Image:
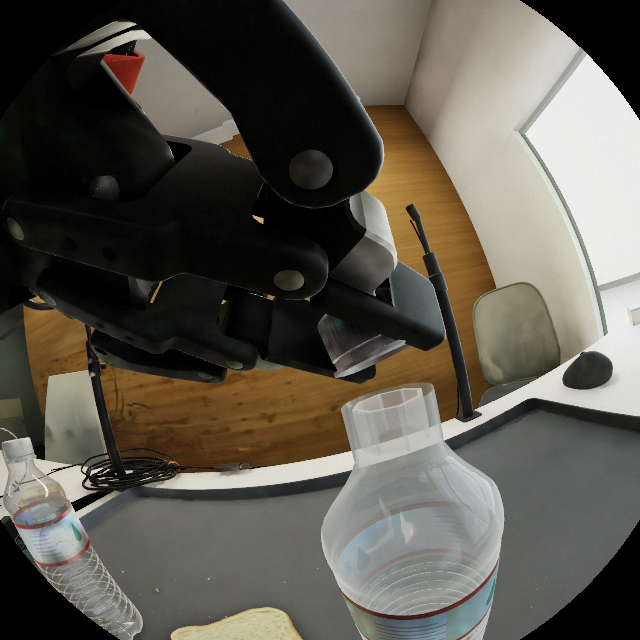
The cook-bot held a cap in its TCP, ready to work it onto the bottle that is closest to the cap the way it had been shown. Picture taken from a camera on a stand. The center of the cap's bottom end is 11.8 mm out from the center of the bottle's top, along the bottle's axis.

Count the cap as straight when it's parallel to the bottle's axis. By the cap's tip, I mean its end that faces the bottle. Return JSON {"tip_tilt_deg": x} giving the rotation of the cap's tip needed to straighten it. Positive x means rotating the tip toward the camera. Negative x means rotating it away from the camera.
{"tip_tilt_deg": -7.9}

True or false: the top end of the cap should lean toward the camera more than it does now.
True
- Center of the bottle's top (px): (387, 399)
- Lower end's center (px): (380, 359)
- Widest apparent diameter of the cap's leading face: 97 px
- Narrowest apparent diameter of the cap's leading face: 6 px
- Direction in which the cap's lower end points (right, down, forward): [0.39, 0.87, -0.29]
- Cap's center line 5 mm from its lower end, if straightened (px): (375, 342)
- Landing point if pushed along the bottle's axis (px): (389, 398)
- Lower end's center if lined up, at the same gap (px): (378, 359)
